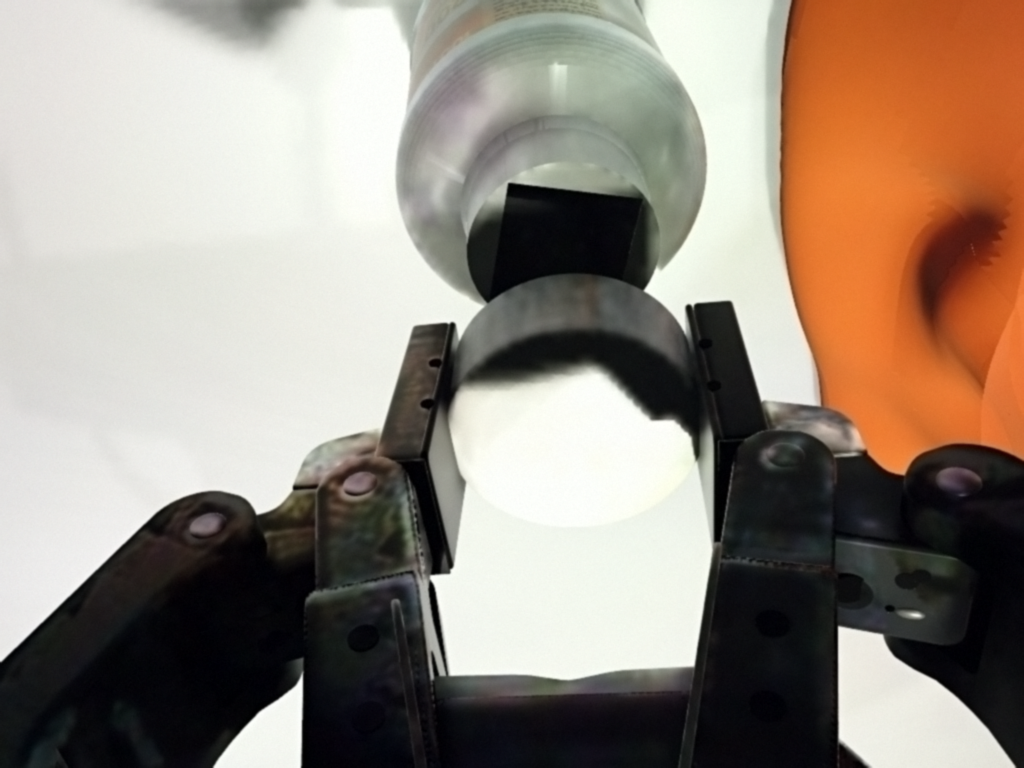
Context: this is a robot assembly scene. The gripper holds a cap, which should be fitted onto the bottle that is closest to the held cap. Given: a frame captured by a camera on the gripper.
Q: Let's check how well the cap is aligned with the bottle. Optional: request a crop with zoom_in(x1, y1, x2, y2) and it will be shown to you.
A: zoom_in(240, 0, 840, 600)
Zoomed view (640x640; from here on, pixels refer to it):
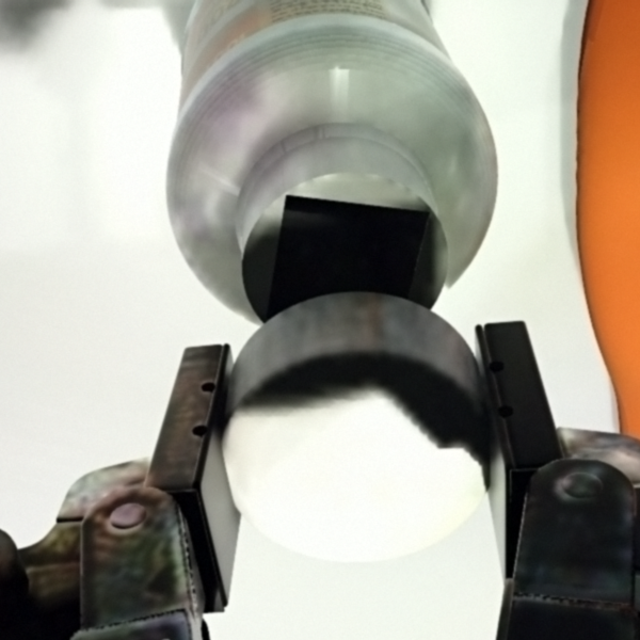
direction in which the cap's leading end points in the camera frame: [0.03, -0.60, 0.80]
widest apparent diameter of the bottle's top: 208 px
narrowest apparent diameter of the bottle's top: 179 px
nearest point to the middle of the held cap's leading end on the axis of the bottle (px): (350, 298)
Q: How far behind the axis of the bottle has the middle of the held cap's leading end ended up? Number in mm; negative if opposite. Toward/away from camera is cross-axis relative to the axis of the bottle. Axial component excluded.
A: +19
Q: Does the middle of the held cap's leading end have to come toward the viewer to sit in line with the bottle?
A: yes
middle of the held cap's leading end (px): (354, 402)
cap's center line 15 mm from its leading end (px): (357, 465)
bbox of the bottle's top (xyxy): [242, 173, 449, 354]
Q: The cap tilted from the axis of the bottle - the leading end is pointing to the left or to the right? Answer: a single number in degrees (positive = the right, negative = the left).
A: +4.0
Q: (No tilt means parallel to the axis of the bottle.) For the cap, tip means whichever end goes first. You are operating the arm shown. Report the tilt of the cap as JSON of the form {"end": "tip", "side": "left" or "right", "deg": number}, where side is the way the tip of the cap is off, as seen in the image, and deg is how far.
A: {"end": "tip", "side": "right", "deg": 4.0}
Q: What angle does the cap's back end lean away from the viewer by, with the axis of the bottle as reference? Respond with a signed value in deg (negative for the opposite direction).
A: -1.4
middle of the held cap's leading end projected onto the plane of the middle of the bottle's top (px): (349, 371)
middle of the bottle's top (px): (345, 269)
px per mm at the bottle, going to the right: 6.7
